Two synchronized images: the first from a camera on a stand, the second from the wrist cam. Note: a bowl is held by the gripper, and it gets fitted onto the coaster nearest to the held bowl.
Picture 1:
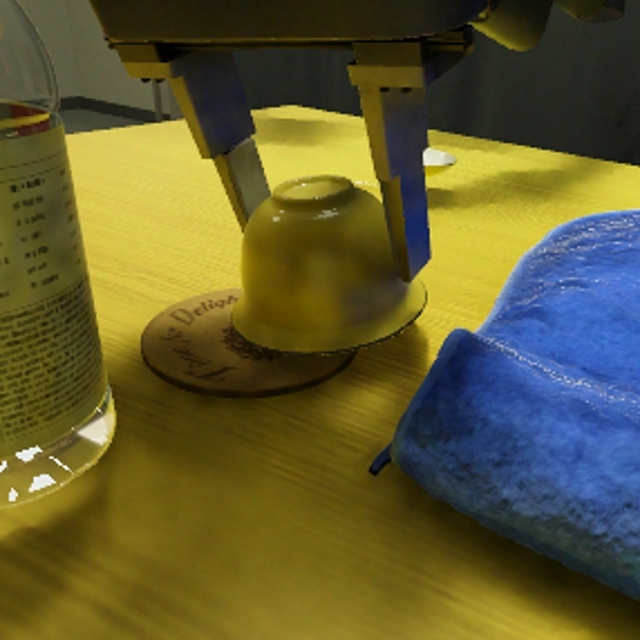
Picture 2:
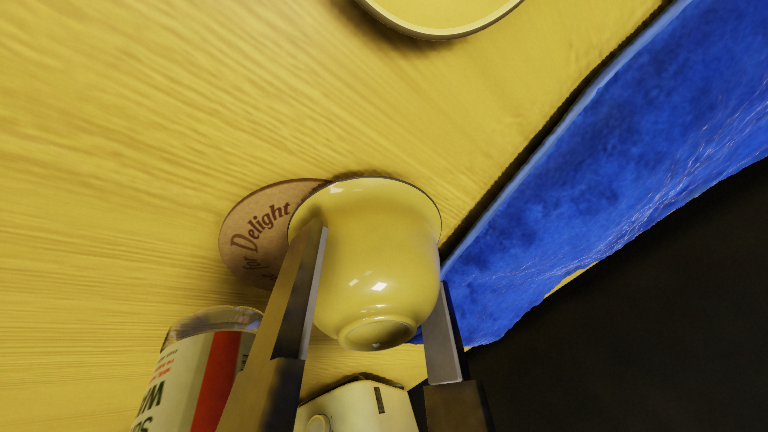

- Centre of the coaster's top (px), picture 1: (255, 330)
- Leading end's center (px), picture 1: (330, 302)
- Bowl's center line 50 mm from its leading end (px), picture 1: (315, 199)
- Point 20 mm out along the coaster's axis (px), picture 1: (253, 290)
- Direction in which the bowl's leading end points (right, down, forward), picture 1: [0.06, 0.86, 0.51]
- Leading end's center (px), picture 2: (367, 239)
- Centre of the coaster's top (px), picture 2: (310, 248)
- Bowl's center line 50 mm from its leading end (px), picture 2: (377, 323)
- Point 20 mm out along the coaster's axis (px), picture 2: (312, 274)
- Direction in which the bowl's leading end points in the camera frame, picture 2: [-0.14, -0.66, 0.74]
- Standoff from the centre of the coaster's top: 10 mm
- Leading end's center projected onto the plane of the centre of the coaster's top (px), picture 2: (363, 229)
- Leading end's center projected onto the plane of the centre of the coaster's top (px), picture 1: (329, 321)
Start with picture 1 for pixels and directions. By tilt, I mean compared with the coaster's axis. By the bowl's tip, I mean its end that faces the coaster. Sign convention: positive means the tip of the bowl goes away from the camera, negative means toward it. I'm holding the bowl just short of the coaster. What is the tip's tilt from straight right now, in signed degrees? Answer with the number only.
1.7
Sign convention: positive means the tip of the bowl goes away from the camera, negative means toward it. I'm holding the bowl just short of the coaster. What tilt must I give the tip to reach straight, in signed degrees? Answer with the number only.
-1.7
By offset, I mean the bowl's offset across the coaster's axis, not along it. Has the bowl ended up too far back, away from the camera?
Yes
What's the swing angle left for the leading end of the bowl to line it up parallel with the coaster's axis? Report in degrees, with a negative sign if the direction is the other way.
+9.1
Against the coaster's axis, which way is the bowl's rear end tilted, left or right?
Left
